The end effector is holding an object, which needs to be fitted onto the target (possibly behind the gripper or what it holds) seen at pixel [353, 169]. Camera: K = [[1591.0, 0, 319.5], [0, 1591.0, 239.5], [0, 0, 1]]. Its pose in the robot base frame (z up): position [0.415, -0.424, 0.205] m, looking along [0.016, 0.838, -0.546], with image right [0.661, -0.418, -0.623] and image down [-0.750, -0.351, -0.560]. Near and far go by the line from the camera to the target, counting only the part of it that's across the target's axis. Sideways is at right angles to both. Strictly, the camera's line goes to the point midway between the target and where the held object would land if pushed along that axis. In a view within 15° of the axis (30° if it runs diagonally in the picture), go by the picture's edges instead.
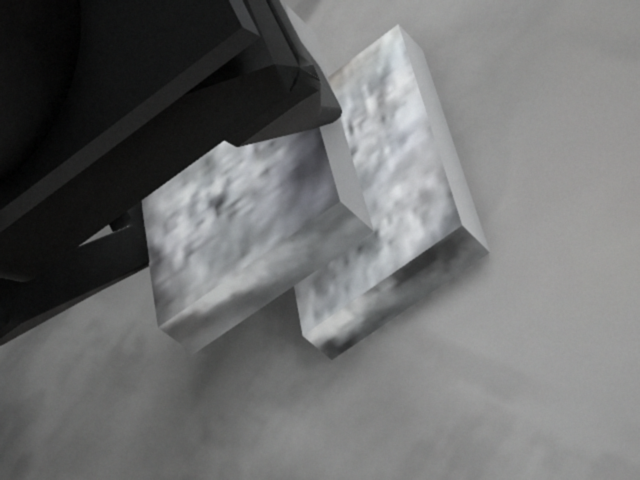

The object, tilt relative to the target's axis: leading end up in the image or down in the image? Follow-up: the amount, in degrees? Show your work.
Leading end at [257, 185]
10 mm back along its center line: [230, 162]
If it were straight, that would be at [229, 160]
The difference has a component of 0.7 px down in the image
At about 4.35 px/mm, that's 0.7 / 4.35 = 0.2 mm
Its tail end leans asin(0.2 / 10) = 1° that way, so its leading end points up in the image
So: up, 1°
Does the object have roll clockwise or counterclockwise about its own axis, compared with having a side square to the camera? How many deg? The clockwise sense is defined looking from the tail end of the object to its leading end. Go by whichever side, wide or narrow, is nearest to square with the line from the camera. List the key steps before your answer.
Across its leading end, its midline runs from [176, 243] to [342, 124]
Square to the camera, that would run from [187, 267] to [327, 103]
So it's rolled about 23° clockwise
So: clockwise, 23°
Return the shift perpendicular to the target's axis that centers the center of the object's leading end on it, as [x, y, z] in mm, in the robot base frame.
[17.2, -14.6, 0.0]
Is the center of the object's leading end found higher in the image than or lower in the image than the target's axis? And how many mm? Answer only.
lower, 17.8 mm
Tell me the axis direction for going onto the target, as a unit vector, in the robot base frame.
[0.00, 0.00, -1.00]
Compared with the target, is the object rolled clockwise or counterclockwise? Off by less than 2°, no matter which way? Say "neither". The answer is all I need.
neither
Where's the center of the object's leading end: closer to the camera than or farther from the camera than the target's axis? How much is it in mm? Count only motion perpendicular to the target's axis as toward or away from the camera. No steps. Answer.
farther, 13.8 mm
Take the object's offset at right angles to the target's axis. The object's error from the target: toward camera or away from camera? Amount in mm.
Away from camera, 13.8 mm.
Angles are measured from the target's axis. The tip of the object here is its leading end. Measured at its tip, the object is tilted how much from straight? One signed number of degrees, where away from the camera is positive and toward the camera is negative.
+5°
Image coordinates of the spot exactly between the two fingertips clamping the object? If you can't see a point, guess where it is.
[241, 164]
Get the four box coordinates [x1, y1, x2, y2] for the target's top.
[264, 22, 463, 337]
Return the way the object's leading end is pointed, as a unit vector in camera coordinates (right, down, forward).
[0.60, 0.51, 0.62]
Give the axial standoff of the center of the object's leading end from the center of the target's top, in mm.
7.8 mm
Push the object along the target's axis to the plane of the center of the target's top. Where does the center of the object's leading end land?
[278, 204]
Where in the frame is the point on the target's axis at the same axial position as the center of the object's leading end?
[332, 149]
